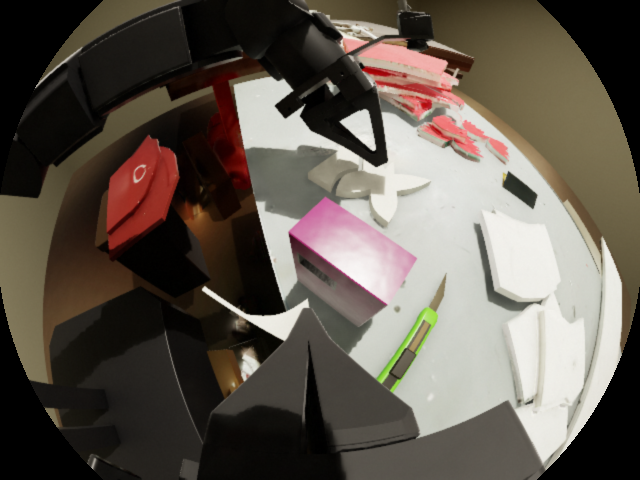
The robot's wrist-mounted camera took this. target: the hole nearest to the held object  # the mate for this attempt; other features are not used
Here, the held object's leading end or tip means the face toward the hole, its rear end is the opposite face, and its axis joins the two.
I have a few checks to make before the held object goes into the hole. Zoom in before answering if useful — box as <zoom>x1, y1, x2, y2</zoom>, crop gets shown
<zoom>270, 240, 370, 340</zoom>
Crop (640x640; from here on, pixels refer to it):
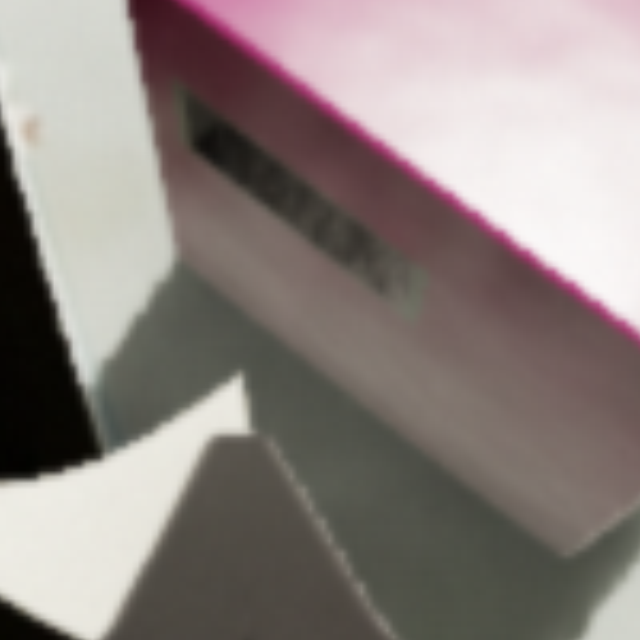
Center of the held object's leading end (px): (242, 386)
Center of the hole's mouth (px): (295, 203)
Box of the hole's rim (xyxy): [182, 87, 415, 313]
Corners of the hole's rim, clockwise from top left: (182, 87), (415, 266), (403, 313), (190, 148)
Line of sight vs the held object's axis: 78°
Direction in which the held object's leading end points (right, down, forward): [0.43, -0.77, 0.46]
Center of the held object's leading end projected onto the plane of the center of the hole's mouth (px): (353, 260)
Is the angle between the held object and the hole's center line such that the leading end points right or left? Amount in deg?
Left, 13°
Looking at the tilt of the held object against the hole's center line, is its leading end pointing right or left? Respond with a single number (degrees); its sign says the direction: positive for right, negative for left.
-13
